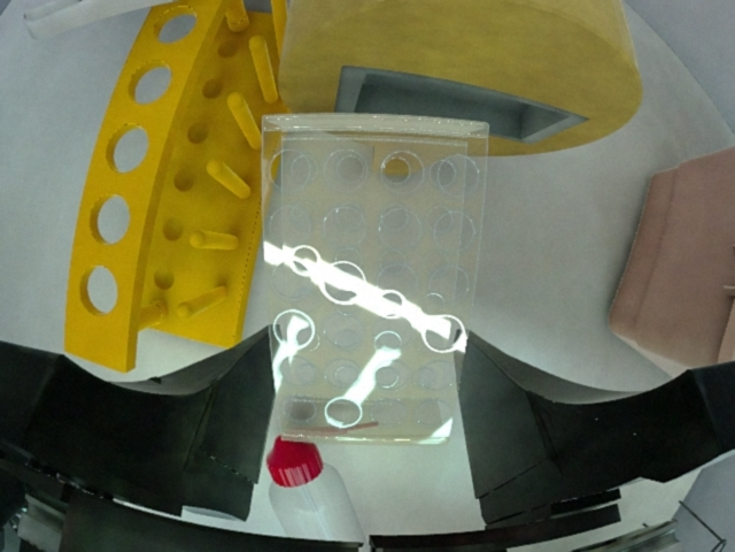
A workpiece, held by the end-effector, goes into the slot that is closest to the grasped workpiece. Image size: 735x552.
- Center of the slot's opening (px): (460, 109)
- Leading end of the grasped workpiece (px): (375, 119)
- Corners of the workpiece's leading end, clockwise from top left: (261, 114), (489, 122), (464, 130), (285, 124)
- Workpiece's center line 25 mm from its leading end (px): (373, 188)
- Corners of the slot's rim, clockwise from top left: (366, 72), (570, 116), (522, 139), (352, 113)
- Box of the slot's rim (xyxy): [352, 72, 570, 139]
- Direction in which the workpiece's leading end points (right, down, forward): [0.03, -0.95, -0.31]
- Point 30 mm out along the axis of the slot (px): (460, 189)
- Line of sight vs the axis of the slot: 67°
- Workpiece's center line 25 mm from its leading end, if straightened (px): (372, 187)
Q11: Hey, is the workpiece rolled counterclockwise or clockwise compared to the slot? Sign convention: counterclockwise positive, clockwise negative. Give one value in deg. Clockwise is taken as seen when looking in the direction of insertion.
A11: +9
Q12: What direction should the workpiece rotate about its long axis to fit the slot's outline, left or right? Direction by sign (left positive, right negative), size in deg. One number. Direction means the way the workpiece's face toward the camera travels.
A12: -9
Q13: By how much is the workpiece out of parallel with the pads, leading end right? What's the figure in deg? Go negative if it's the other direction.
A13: +1
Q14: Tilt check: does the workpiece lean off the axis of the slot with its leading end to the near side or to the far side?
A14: Near side
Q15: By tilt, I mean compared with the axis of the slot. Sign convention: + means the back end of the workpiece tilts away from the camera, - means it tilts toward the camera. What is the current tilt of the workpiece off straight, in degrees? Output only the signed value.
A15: +14
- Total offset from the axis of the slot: 30.5 mm
